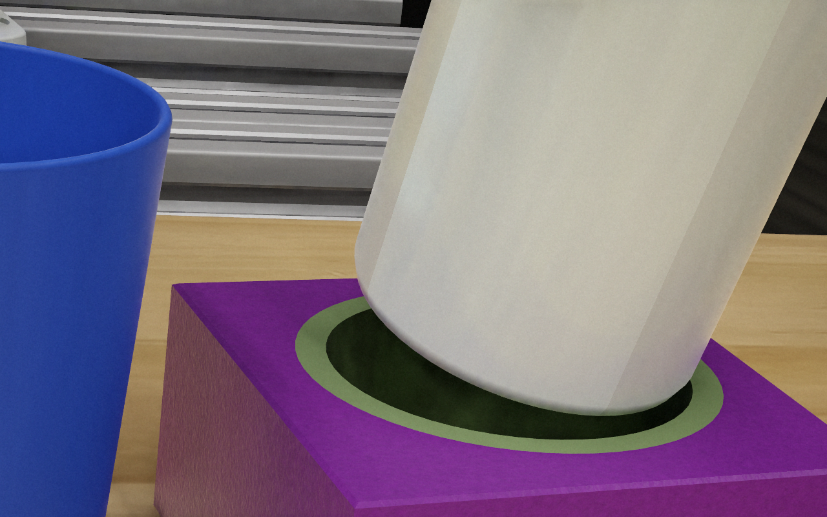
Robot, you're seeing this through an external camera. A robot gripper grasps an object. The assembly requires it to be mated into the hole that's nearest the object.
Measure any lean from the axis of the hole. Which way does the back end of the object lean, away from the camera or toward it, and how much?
Toward the camera, 9 degrees.
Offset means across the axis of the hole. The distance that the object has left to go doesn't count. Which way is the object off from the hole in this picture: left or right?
right
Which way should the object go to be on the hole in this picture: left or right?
left
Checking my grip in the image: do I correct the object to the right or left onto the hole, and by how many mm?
Left, 0.8 mm
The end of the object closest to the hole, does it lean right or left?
It leans left.
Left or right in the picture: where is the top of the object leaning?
Right
